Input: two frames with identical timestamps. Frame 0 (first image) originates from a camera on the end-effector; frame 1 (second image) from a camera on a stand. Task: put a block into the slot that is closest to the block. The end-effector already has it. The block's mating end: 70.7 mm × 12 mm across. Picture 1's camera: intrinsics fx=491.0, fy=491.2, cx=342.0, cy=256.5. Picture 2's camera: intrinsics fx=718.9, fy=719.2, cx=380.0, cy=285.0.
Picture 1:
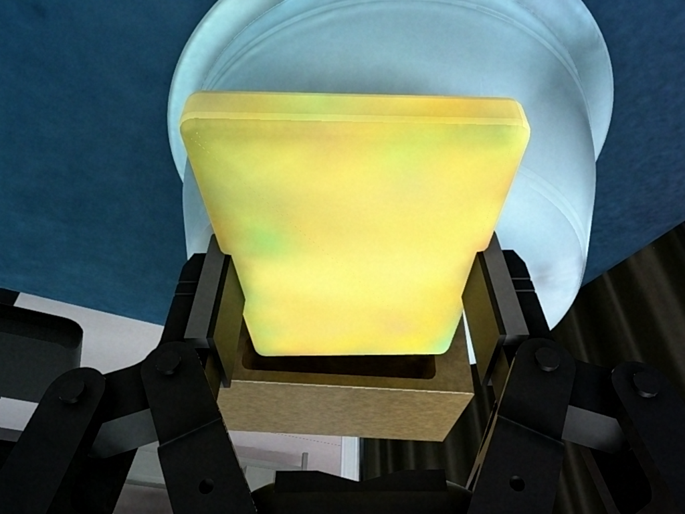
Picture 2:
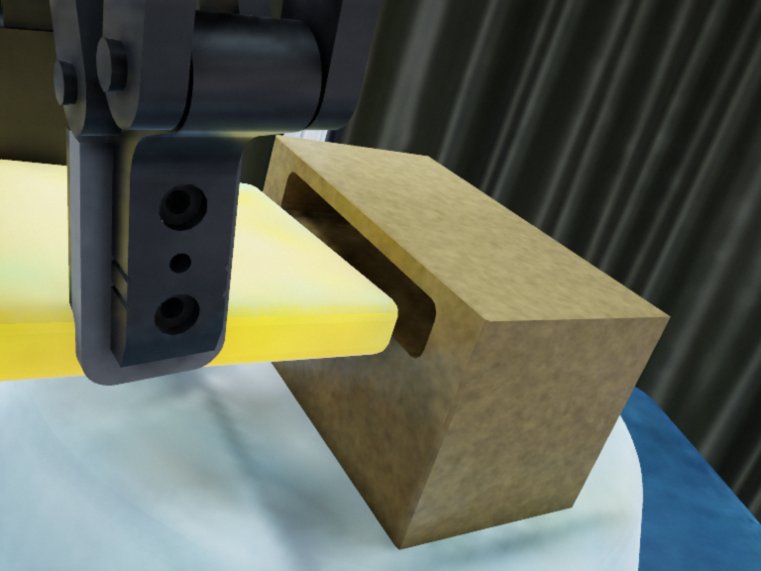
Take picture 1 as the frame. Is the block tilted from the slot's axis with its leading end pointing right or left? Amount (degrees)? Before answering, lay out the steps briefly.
Leading end at (351,343)
50 mm back along its center line: (353,264)
If it were straight, that would be at (363,261)
The difference has a component of 9.6 px left
At about 3.43 px/mm, that's 9.6 / 3.43 = 2.8 mm
Its rear end leans asin(2.8 / 50) = 3° that way, so its leading end points right
So: right, 3°

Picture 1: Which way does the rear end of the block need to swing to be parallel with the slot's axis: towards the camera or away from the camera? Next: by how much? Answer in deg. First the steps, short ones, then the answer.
If it were straight, the block would be seen about 28° from end-on
It's seen about 27° from end-on
Its rear end leans 28 - 27 = 1° towards the camera, so its leading end points away from the camera
So: away, 1°

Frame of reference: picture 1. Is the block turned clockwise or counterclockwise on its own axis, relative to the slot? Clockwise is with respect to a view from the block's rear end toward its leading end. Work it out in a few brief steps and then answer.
Across its leading end, its midline runs from (259,343) to (442,342)
Matched to the slot, that would run from (260,340) to (443,345)
So it's rolled about 2° counterclockwise
So: counterclockwise

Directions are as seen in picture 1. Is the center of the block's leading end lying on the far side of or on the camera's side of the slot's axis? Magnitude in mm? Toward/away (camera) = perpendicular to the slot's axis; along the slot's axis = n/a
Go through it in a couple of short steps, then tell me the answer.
Picture 1: leading end at (351,343), slot at (339,357)
Picture 2: leading end at (315,258), slot at (345,252)
Let g be the gap along the axis, d the offset away from picture 1's camera, and s the offset to the right in picture 1
s ≈ 3.5 mm
In picture 1 it looks 5.8 mm out along the axis: 0.45 g + 0.89 d - 0.02 s = 5.8
In picture 2 it looks 6.9 mm out along the axis: 0.85 g + 0.27 d + 0.45 s = 6.9
Solving: g = 5.0 mm, d = 4.1 mm
So: far side, 4.1 mm

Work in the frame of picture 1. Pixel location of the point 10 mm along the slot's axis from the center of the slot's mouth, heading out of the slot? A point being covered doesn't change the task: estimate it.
(341,345)

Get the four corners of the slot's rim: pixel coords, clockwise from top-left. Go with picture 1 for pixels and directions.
(245,336), (433,346), (436,379), (240,369)

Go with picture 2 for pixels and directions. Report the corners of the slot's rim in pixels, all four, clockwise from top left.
(290,167), (440,306), (418,364), (278,214)

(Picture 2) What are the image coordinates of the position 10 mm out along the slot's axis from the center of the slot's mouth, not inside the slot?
(307,250)

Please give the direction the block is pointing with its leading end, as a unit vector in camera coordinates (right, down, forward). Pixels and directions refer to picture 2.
[0.79, 0.01, 0.62]

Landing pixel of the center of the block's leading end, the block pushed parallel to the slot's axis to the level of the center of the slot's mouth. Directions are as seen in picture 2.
(333,259)

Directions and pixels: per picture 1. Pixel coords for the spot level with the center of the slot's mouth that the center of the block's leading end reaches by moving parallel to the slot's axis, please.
(350,349)
